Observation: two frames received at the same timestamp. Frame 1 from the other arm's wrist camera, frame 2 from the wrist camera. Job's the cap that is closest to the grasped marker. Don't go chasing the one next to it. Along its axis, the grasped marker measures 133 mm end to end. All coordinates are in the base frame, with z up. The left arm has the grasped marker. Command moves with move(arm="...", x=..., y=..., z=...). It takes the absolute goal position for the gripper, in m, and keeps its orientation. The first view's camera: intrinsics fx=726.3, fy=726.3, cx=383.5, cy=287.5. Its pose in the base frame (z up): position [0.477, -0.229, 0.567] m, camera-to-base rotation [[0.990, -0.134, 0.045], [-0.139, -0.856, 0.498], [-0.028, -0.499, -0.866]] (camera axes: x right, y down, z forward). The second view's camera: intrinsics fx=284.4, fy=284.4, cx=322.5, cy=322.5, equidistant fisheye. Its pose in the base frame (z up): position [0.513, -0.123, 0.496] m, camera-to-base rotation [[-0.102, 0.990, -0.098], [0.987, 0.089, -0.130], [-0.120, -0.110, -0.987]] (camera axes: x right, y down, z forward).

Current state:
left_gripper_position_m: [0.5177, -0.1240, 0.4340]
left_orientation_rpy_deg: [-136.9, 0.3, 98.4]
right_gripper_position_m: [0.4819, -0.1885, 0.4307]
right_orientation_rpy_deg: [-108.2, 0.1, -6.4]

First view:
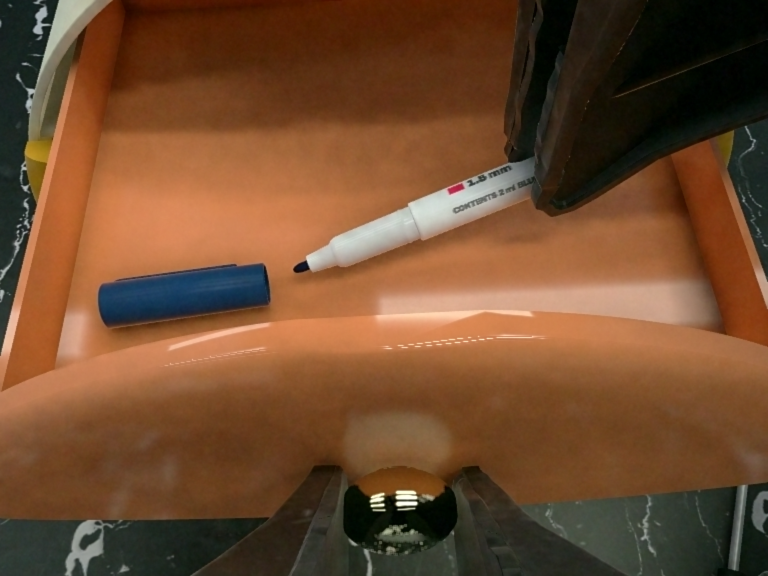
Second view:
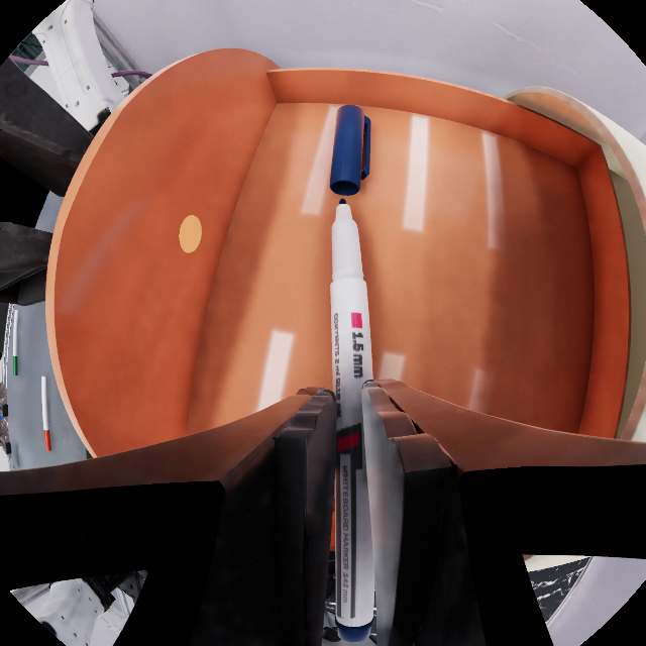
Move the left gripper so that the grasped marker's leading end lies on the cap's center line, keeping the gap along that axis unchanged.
move(arm="left", x=0.5177, y=-0.1240, z=0.4293)
